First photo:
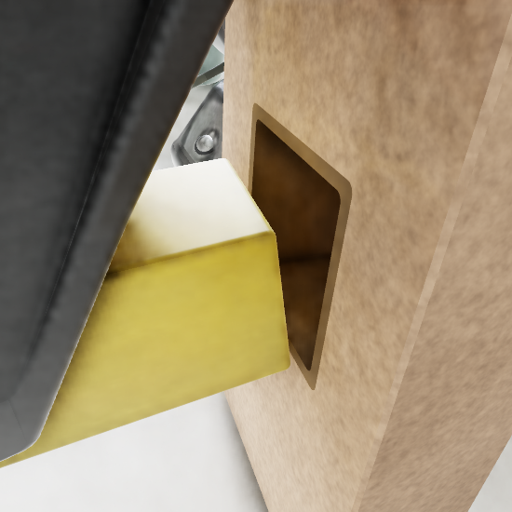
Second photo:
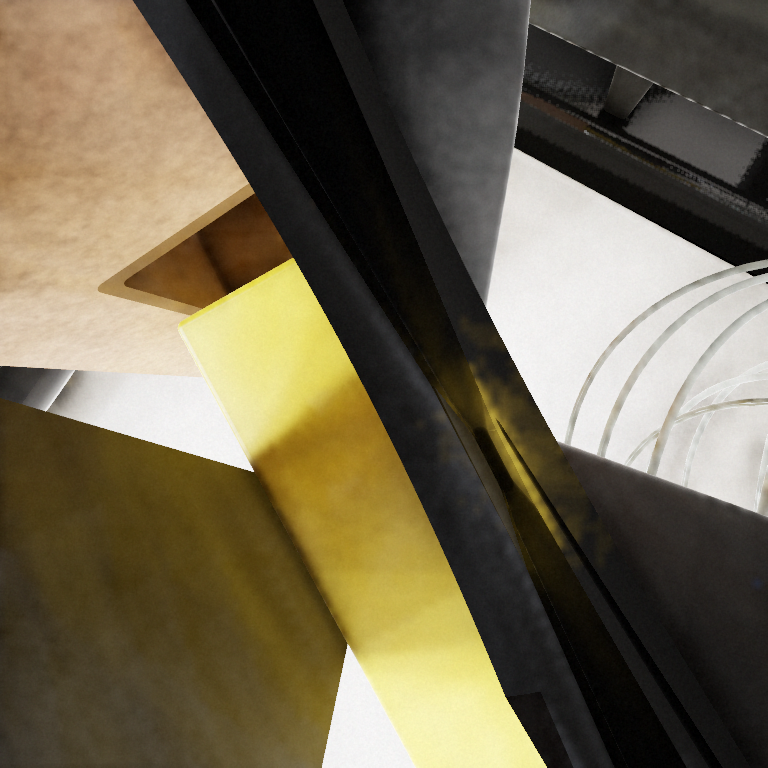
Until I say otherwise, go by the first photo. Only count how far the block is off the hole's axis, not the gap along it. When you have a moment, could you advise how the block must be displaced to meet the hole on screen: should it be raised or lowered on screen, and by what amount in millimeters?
Raised, 2.8 mm
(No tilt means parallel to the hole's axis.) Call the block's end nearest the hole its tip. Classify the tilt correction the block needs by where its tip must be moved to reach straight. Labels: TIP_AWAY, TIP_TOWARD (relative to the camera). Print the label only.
TIP_AWAY
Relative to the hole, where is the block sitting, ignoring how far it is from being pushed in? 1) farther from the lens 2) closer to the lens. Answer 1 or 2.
1
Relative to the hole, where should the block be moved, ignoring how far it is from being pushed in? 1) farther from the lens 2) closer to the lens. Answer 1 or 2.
2
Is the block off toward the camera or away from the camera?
away from the camera
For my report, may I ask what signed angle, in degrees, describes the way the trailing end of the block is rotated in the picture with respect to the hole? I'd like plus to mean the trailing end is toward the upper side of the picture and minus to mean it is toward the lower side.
-8°
